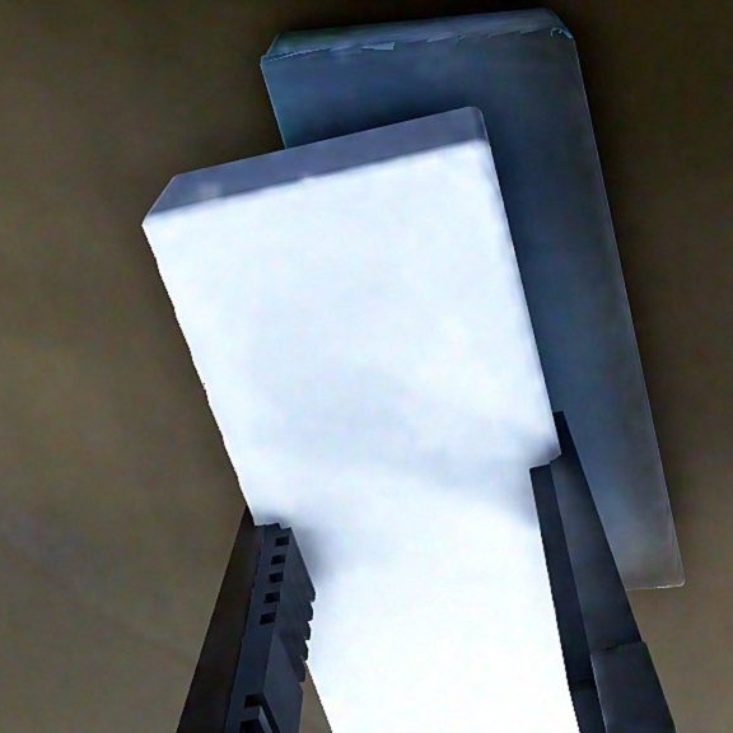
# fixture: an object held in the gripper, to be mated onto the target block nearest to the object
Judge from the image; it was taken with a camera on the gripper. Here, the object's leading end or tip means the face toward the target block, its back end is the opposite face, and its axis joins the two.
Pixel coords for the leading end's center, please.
(414, 458)

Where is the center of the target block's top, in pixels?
(498, 358)

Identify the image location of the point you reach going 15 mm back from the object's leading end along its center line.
(414, 511)

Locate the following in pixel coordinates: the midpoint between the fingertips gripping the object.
(416, 482)

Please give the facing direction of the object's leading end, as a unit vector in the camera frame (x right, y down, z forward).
[-0.04, -0.44, 0.90]

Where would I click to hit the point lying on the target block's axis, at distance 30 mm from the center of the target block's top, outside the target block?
(514, 455)

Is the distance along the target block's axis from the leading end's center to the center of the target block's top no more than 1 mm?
no

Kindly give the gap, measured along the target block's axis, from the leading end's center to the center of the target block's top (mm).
13.0 mm

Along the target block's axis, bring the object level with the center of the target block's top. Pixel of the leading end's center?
(413, 417)

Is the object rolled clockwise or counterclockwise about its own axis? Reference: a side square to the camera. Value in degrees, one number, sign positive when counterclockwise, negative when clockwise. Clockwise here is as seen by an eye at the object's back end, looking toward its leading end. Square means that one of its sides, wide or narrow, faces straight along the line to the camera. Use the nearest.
15

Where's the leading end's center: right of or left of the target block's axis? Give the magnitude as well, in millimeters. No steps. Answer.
left, 15.0 mm

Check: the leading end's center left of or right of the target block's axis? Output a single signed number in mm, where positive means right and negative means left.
-15.0

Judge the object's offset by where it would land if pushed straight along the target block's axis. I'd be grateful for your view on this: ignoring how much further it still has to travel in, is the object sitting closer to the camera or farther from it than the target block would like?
farther

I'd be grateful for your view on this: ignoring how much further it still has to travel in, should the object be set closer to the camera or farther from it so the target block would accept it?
closer

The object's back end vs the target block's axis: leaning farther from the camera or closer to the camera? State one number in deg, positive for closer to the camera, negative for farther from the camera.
1

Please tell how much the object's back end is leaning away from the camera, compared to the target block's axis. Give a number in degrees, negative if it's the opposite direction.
-1

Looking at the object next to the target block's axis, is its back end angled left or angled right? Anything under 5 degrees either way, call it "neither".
neither
